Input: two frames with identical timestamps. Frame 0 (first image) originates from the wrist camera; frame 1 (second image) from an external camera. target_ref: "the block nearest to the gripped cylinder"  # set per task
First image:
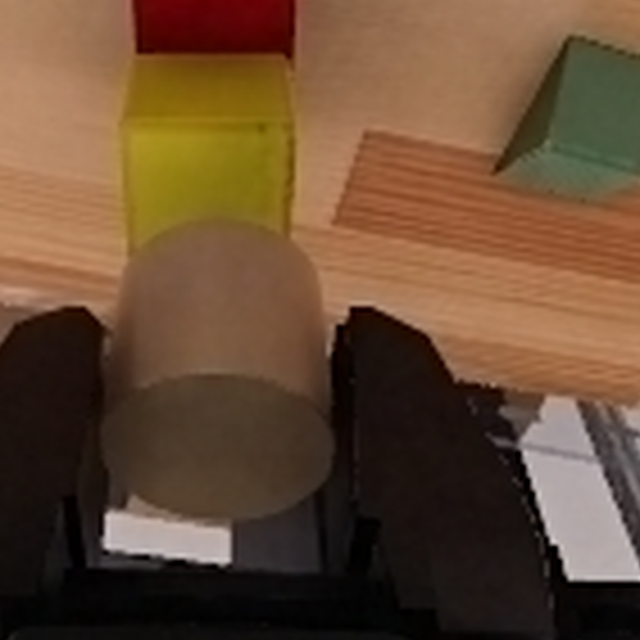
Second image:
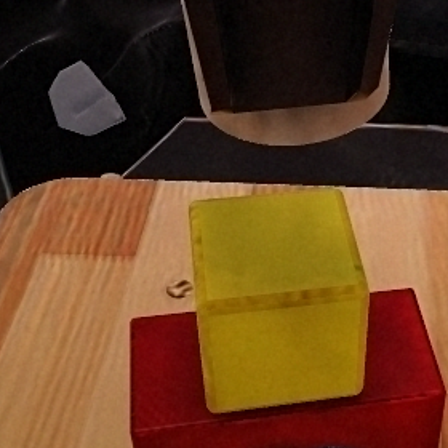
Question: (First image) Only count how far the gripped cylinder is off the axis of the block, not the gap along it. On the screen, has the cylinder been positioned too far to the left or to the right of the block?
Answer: It has been positioned too far to the right.
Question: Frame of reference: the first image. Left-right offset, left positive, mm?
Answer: -2.1 mm
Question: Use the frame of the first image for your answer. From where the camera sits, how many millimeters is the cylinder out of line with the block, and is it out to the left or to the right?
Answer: 2.1 mm, to the right
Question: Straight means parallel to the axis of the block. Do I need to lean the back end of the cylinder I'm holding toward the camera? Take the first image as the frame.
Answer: Yes.
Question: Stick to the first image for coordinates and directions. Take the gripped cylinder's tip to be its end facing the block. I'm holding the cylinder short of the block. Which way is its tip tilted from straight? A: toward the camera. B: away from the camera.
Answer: A
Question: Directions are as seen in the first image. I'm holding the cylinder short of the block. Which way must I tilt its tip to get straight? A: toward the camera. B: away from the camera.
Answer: B
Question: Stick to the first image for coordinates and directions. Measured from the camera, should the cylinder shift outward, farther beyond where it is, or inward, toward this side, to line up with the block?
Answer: Outward
